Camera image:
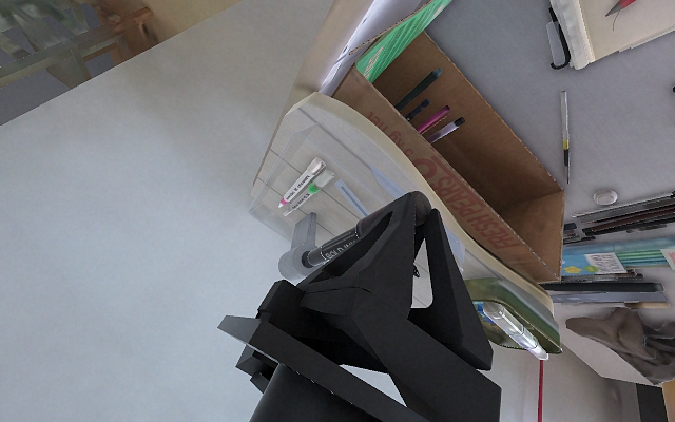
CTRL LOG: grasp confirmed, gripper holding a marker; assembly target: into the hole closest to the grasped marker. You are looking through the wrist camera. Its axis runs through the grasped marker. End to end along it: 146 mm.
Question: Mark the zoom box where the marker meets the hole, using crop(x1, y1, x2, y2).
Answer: crop(260, 200, 370, 310)
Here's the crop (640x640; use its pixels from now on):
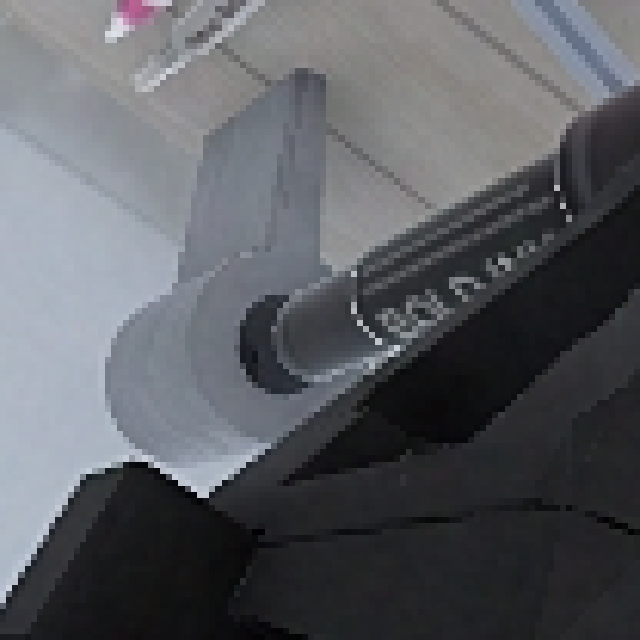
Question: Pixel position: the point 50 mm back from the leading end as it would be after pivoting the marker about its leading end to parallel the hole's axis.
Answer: (436, 291)
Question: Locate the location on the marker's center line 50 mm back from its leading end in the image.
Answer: (448, 266)
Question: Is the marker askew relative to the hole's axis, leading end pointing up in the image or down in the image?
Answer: Down
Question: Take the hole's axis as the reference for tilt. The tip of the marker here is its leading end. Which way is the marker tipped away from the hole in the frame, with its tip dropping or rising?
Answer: dropping
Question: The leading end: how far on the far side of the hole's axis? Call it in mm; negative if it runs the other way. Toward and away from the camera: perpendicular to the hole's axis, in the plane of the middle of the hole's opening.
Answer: -3.1
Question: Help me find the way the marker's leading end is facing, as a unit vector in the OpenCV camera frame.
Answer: [-0.51, 0.36, 0.79]
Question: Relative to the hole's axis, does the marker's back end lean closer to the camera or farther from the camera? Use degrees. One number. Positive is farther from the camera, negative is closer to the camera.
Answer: 4
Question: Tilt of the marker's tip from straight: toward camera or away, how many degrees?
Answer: Toward, 4°
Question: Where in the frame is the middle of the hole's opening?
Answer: (282, 344)
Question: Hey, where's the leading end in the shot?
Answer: (302, 339)
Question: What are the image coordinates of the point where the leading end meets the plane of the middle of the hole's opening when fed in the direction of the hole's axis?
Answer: (267, 351)
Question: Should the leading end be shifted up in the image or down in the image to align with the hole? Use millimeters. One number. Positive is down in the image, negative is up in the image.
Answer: -0.4
